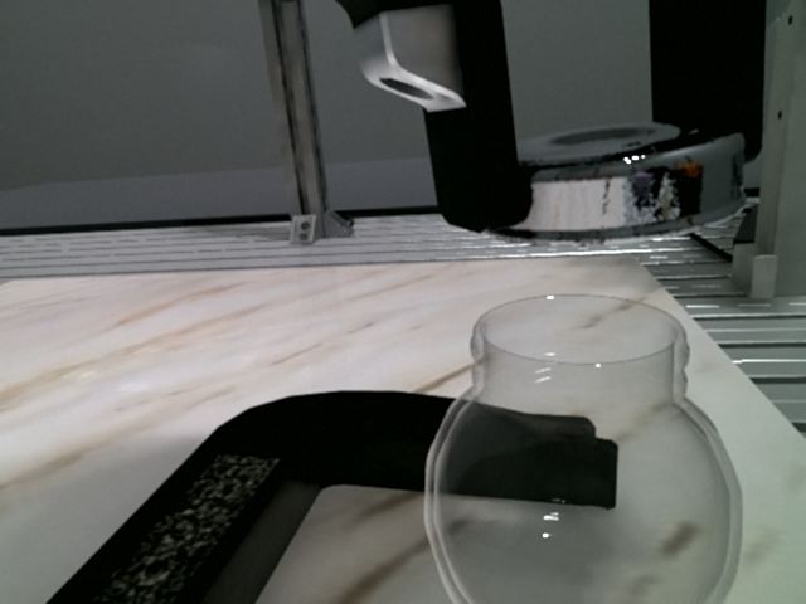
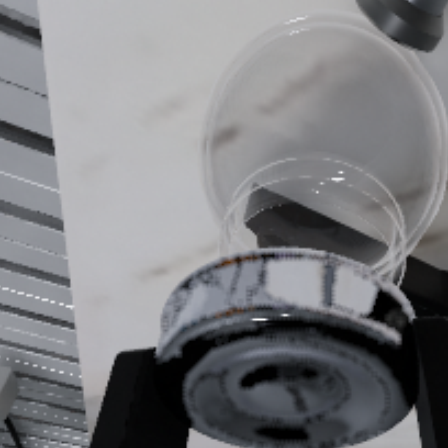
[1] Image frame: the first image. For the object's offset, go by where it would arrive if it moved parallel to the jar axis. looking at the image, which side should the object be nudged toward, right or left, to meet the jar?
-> left
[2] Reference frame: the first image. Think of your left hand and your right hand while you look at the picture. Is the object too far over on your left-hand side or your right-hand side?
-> It's too far over on the right-hand side.
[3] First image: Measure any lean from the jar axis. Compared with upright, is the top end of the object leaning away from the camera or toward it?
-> toward
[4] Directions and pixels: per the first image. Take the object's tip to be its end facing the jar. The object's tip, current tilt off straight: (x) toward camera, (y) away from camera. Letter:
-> y
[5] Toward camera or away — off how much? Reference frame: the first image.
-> 5.4 mm toward the camera.
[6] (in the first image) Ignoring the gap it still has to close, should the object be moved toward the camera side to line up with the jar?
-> No
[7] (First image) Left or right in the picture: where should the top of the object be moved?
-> Right
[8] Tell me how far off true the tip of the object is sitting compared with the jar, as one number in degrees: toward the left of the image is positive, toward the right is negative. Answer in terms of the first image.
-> -3°
